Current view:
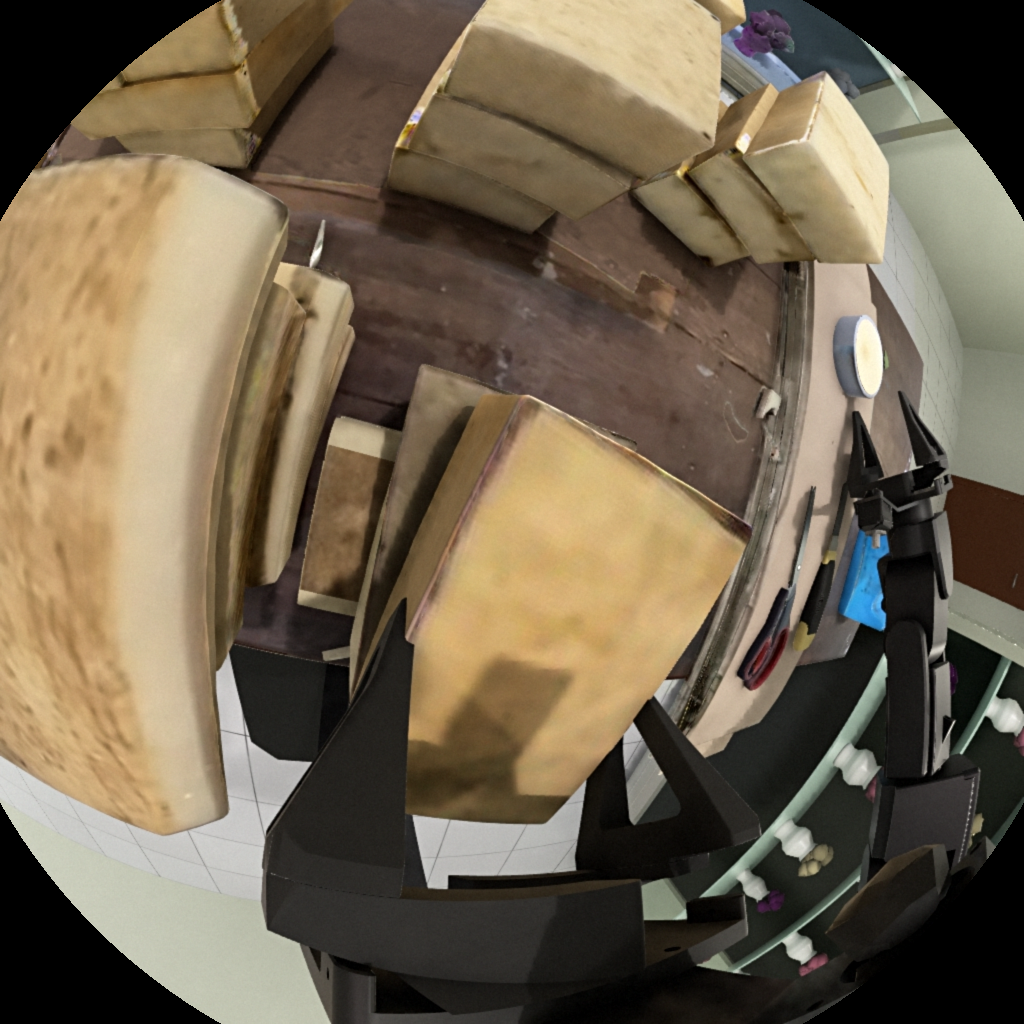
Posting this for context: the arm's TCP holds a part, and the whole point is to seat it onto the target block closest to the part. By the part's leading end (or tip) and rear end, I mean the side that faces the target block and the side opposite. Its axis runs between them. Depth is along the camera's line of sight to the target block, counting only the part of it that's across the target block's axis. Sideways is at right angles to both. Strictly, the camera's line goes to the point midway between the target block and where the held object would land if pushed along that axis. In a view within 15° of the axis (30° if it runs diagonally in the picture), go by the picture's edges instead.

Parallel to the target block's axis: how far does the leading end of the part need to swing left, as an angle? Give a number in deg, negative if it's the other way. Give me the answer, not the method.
+4
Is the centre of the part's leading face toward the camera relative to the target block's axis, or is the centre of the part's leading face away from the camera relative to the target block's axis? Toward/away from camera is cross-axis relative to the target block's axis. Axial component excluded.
away
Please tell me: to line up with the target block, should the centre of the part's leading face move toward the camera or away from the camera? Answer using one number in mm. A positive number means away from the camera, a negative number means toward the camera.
-7.4
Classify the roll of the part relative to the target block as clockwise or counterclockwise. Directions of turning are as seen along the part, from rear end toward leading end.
clockwise
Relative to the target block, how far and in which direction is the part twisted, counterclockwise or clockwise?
It's twisted 8° clockwise.
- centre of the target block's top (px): x=485, y=582
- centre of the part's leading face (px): x=503, y=609
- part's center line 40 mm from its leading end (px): x=533, y=673
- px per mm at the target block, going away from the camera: 2.2
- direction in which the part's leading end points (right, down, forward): [-0.25, -0.28, 0.93]
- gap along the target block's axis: 12.5 mm
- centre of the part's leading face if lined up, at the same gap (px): x=493, y=595
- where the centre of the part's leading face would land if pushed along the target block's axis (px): x=494, y=595
